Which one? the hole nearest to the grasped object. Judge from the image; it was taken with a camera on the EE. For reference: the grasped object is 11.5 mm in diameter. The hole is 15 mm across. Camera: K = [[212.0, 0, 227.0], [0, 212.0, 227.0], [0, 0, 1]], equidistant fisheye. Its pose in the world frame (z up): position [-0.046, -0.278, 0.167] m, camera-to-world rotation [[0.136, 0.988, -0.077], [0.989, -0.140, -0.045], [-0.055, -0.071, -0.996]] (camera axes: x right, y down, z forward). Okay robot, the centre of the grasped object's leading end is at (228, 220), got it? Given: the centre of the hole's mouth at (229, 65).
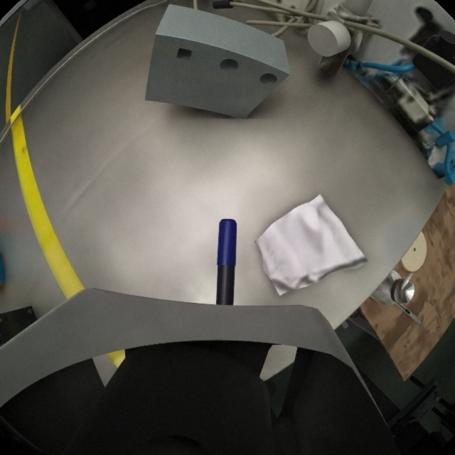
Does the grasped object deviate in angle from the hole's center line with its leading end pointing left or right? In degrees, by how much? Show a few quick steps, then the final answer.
Leading end at (228, 220)
50 mm back along its center line: (224, 301)
If it were straight, that would be at (226, 298)
The difference has a component of 1.3 px left
At about 1.61 px/mm, that's 1.3 / 1.61 = 0.8 mm
Its back end leans asin(0.8 / 50) = 1° that way, so its leading end points right
Answer: 1 deg right

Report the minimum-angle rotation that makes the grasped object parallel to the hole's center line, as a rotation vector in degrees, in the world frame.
[1, 7, 0]

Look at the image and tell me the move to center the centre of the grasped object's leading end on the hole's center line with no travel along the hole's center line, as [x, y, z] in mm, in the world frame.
[-0.3, -1.8, 6.9]

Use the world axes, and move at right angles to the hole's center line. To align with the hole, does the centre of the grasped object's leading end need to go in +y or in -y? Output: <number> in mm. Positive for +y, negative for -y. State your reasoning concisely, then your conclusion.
Move right ≈ -2.2 mm, along [0.16, 0.99, -0.06]
Move away from the camera ≈ -6.8 mm, along [-0.01, -0.06, -1.00]
y: -2.2 × 0.99 + -6.8 × -0.06 = -1.8 mm
Answer: -1.8

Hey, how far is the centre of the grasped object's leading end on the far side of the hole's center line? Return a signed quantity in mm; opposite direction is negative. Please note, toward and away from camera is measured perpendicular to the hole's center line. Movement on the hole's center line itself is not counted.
6.8

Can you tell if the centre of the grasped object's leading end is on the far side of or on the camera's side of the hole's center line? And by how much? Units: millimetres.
6.8 mm to the far side

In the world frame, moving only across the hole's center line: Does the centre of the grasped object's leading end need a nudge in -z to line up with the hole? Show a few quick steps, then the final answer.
Move right ≈ -2.2 mm, along [0.16, 0.99, -0.06]
Move away from the camera ≈ -6.8 mm, along [-0.01, -0.06, -1.00]
z: -2.2 × -0.06 + -6.8 × -1.0 = 6.9 mm
Answer: No

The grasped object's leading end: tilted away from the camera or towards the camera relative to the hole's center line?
Away

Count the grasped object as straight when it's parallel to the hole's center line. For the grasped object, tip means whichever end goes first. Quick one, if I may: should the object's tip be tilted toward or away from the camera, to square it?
Toward
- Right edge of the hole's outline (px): (238, 65)
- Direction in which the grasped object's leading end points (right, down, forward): [0.04, -0.98, 0.20]
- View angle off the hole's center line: 42 deg
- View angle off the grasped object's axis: 77 deg
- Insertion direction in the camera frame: [0.02, -1.00, 0.07]
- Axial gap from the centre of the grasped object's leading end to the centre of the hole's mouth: 124.8 mm
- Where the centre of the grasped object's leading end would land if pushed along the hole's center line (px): (231, 71)
